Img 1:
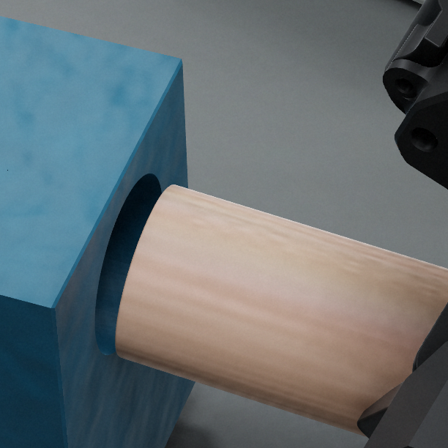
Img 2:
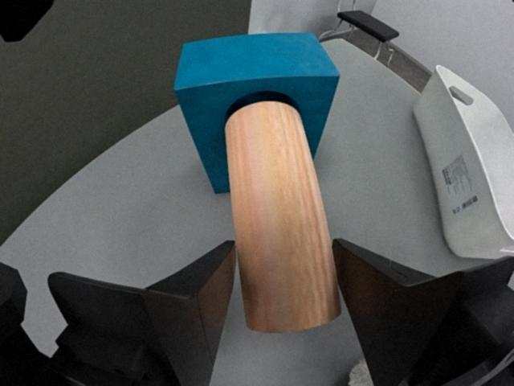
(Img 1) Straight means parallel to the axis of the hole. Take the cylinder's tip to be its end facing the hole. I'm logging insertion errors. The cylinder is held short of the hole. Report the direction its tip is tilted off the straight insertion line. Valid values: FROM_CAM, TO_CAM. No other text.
TO_CAM
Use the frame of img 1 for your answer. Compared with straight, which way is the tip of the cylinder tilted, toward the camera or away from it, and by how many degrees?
Toward the camera, 4°
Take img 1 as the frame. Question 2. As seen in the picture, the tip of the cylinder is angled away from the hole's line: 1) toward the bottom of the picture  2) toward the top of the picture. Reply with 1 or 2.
2
